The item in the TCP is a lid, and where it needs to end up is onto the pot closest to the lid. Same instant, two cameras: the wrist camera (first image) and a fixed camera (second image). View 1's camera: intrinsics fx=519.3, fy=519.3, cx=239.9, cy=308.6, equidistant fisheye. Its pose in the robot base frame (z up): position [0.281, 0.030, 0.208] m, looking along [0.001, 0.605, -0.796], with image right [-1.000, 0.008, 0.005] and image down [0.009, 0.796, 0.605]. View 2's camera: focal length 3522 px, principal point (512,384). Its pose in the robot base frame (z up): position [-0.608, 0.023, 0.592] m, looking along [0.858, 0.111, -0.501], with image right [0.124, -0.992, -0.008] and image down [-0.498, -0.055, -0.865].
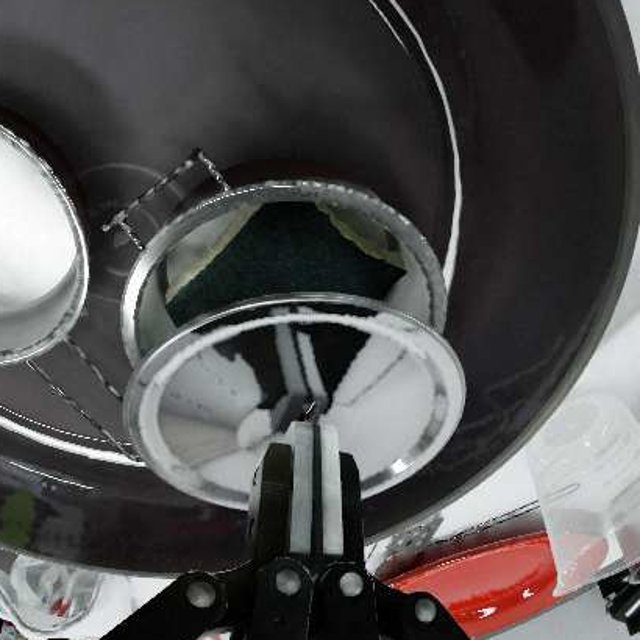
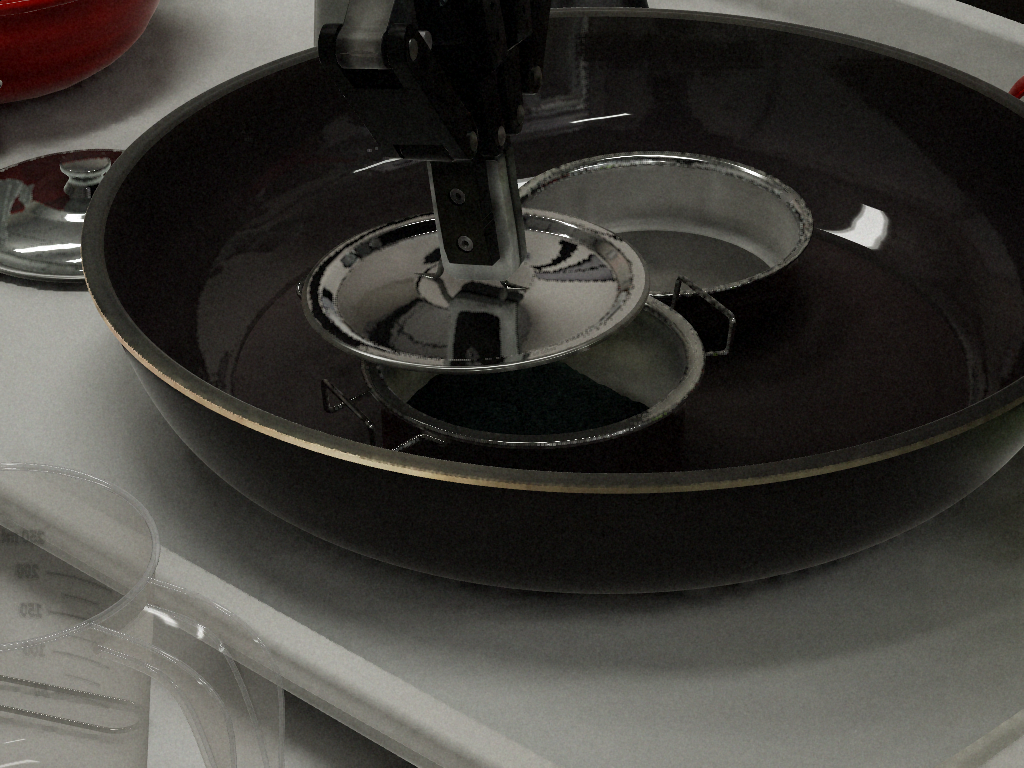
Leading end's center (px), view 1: (296,423)
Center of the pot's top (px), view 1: (286,337)
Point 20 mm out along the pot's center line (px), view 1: (292,386)
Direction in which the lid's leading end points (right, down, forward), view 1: [0.00, -0.64, 0.77]
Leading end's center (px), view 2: (476,294)
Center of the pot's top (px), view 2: (532,354)
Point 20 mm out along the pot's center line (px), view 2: (532,293)
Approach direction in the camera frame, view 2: [0.01, 0.87, 0.50]
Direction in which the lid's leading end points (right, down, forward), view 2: [0.05, 0.87, 0.49]
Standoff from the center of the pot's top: 20.1 mm
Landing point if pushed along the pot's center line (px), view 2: (477,355)
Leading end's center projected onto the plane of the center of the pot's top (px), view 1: (291,375)

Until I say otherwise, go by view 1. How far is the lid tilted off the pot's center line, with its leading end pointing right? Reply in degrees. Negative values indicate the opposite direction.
0.8

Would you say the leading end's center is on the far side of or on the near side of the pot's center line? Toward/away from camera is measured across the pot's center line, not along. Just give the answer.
Far side

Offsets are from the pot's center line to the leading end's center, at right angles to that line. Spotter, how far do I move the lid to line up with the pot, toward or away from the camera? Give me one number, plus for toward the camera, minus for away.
+16.0 mm

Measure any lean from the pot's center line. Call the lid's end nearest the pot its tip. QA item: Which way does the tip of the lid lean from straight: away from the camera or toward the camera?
The tip leans 2.3° toward the camera.

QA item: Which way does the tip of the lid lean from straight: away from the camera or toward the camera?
The tip leans 2.3° toward the camera.

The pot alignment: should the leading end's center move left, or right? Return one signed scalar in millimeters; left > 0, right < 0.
0.2

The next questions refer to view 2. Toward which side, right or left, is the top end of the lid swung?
left

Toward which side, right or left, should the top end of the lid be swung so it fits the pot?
right

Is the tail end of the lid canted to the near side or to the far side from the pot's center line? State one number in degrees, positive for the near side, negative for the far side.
-0.8

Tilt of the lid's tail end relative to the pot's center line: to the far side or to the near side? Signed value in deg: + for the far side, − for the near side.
0.8
